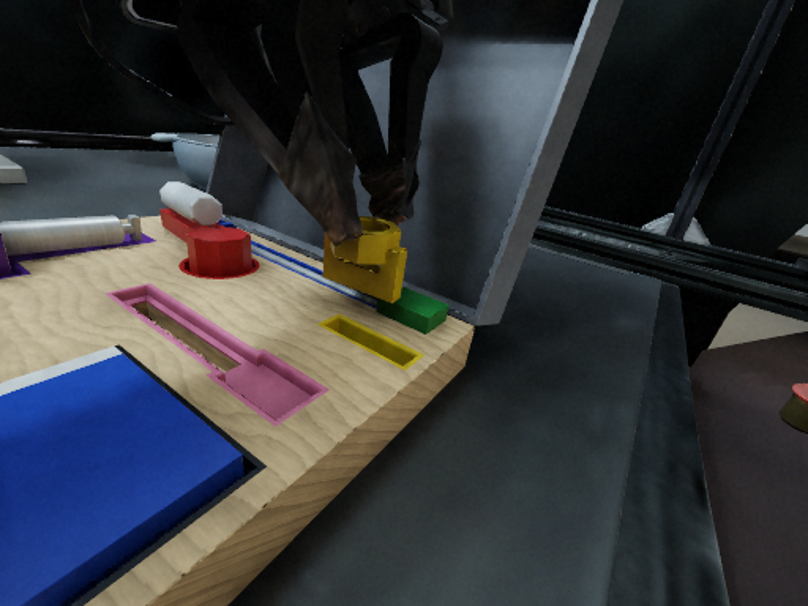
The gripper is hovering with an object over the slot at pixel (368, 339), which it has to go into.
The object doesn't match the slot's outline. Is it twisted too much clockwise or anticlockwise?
anticlockwise
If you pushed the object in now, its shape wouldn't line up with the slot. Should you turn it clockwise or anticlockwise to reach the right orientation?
Turn it clockwise.
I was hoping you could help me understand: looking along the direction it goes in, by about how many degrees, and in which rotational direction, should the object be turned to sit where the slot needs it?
6° clockwise
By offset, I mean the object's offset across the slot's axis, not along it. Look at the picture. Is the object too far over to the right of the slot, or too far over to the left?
left
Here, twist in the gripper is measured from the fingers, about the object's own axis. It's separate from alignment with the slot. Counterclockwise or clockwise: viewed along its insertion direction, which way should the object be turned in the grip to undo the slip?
It should be turned clockwise in the grip.
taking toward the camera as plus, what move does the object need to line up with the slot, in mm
+25.4 mm
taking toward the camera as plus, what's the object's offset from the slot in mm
-25.4 mm
